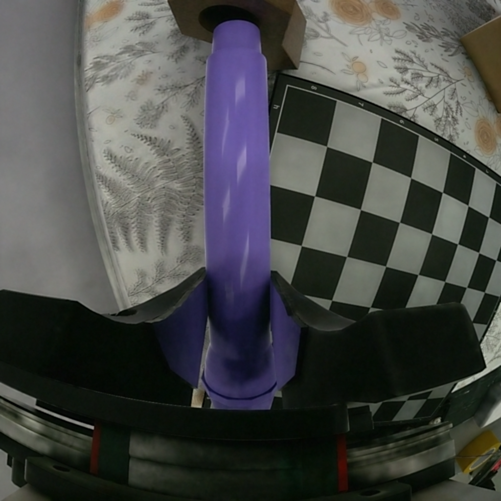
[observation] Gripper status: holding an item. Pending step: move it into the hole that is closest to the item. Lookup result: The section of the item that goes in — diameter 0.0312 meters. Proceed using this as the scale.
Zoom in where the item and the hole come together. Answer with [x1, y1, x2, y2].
[100, 0, 410, 310]
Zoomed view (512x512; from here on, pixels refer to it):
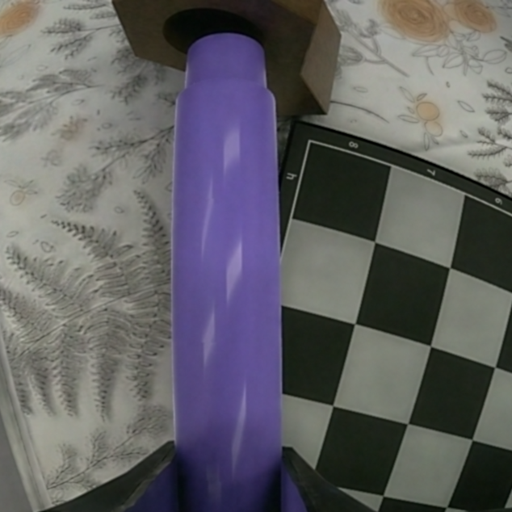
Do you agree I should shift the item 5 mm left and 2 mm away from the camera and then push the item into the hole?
No. Swing the item's tail end 11 deg left and 3 deg away from the camera, pivoting on its leading end. Then make that move, and slide it straight in.
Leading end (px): [225, 51]
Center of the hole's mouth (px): [213, 37]
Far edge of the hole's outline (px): [208, 61]
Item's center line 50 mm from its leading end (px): [225, 184]
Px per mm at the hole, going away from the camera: 1.5
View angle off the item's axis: 55 deg
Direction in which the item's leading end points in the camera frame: [-0.01, -0.97, -0.23]
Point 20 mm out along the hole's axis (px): [201, 83]
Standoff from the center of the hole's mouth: 6 mm
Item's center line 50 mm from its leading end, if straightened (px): [194, 183]
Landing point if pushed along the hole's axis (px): [229, 38]
